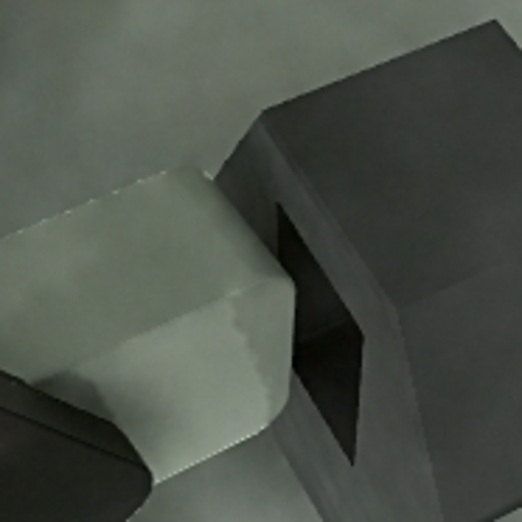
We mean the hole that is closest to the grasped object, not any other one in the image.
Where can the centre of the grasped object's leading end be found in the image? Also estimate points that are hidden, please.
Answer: (253,291)

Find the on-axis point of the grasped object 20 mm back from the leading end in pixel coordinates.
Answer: (75,373)

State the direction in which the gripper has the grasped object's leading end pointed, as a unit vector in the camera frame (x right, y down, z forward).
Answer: [0.84, -0.44, 0.33]

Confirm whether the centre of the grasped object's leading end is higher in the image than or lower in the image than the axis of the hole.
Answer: higher

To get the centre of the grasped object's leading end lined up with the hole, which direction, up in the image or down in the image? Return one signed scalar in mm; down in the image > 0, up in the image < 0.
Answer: +7

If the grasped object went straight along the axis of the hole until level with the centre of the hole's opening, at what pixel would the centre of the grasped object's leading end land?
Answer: (283,278)

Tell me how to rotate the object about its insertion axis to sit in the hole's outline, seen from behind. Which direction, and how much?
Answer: Clockwise, 3 degrees

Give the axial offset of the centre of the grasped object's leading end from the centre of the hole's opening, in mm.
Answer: 3 mm

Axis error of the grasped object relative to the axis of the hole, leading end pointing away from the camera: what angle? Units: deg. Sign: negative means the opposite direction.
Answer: +6

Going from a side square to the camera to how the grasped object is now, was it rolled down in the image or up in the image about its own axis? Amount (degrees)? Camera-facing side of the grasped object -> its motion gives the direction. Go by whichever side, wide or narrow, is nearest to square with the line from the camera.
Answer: up, 35 degrees

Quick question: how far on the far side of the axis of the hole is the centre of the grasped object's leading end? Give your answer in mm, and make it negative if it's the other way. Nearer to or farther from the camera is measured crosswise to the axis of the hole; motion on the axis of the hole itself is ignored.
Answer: +2

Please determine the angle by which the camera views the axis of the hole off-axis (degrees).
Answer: 75 degrees

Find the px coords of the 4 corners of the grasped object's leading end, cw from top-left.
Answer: (211,160), (300,270), (291,410), (215,308)

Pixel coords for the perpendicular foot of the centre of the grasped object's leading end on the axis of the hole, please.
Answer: (287,356)
